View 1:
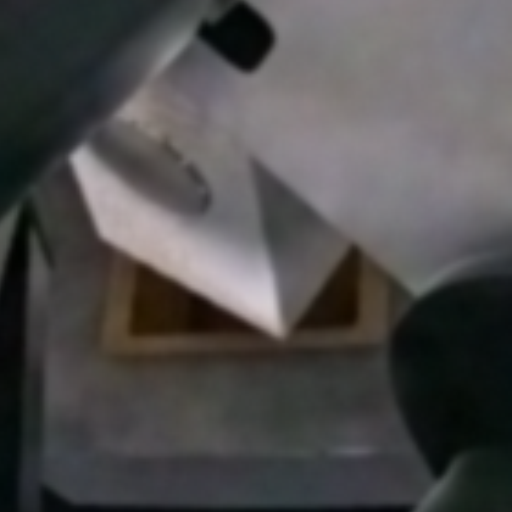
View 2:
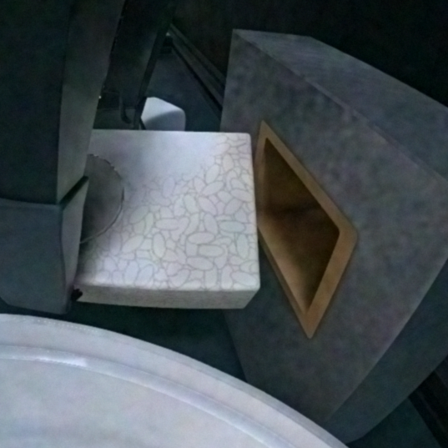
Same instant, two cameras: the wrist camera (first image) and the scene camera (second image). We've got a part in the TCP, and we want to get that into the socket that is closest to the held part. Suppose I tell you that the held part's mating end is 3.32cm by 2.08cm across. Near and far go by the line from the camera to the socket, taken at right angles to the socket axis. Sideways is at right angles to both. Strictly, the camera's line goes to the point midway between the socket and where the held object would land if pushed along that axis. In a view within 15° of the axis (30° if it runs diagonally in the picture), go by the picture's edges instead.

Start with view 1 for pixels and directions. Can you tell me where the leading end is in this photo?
(228, 235)
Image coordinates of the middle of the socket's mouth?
(246, 260)
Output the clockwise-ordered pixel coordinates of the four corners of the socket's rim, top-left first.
(146, 200), (364, 182), (357, 326), (127, 336)
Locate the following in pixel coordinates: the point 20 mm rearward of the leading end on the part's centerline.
(211, 161)
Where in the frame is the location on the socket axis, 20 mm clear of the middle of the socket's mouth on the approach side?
(200, 199)
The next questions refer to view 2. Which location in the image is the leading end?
(248, 223)
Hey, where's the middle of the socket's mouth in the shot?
(285, 220)
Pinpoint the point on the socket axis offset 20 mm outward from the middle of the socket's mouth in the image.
(195, 228)
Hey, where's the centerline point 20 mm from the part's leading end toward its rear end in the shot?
(153, 221)
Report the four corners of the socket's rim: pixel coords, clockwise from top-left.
(266, 136), (340, 231), (305, 317), (251, 213)
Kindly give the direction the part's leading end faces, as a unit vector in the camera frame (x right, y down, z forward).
[1.00, 0.03, 0.06]
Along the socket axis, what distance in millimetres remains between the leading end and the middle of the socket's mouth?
9 mm
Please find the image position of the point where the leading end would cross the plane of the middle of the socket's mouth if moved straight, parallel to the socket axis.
(285, 220)
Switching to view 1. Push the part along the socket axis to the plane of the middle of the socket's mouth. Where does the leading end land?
(247, 260)
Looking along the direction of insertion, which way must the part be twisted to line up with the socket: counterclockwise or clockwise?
counterclockwise
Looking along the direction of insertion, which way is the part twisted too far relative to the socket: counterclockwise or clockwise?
clockwise
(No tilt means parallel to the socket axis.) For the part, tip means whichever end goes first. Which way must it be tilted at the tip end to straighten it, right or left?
right
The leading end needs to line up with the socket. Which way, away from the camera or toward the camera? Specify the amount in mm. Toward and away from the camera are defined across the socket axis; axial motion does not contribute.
0 mm
